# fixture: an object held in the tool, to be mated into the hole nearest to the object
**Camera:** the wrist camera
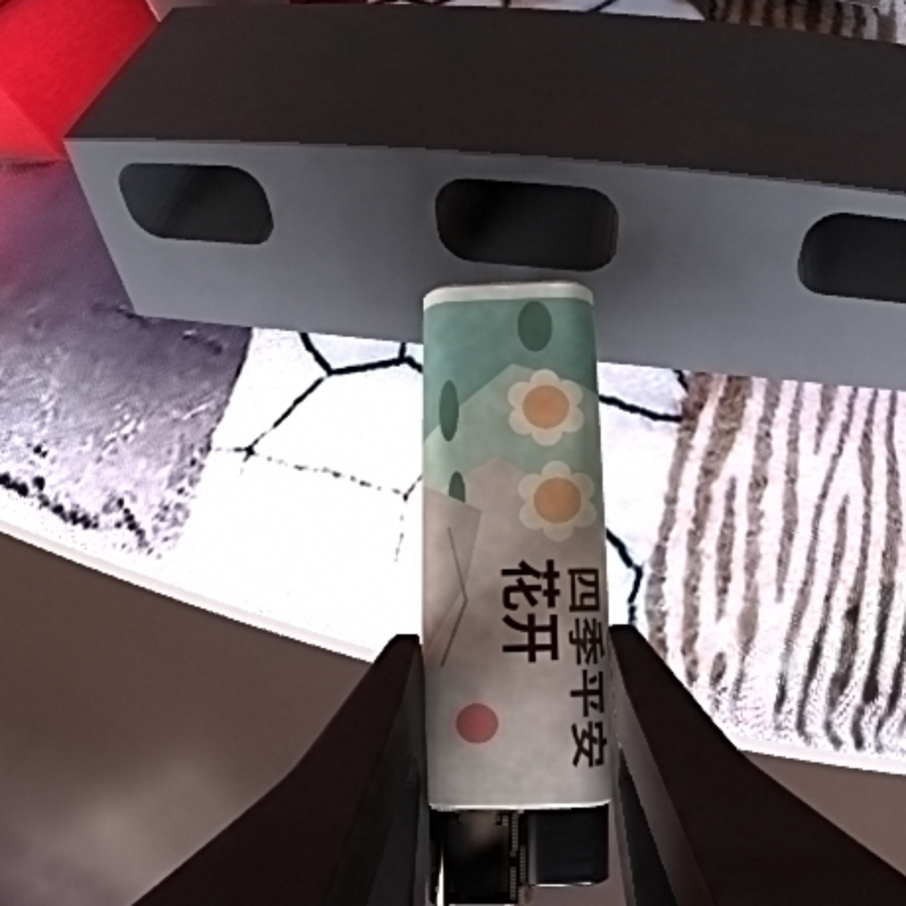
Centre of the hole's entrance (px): (526, 226)
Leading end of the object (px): (508, 298)
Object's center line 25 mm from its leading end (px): (512, 474)
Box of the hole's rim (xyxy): [435, 178, 619, 270]
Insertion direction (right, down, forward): [0.17, -0.73, 0.66]
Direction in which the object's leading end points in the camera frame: [-0.02, -0.93, 0.36]
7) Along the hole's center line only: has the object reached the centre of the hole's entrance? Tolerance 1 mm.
No
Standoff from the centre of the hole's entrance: 18 mm
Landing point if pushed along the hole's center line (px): (526, 213)
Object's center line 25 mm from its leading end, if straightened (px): (475, 443)
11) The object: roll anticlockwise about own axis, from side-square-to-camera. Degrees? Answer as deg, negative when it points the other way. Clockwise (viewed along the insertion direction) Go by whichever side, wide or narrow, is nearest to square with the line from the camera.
2
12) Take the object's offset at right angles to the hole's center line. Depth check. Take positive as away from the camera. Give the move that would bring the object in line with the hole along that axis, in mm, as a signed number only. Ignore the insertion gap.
+3
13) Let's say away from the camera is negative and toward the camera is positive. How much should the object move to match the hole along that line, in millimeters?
-3 mm
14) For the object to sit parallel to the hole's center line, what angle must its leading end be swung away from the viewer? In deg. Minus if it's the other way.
19
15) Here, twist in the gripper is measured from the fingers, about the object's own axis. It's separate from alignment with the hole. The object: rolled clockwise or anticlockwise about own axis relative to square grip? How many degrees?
1 degree anticlockwise
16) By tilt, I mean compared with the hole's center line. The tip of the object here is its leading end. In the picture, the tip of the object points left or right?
left
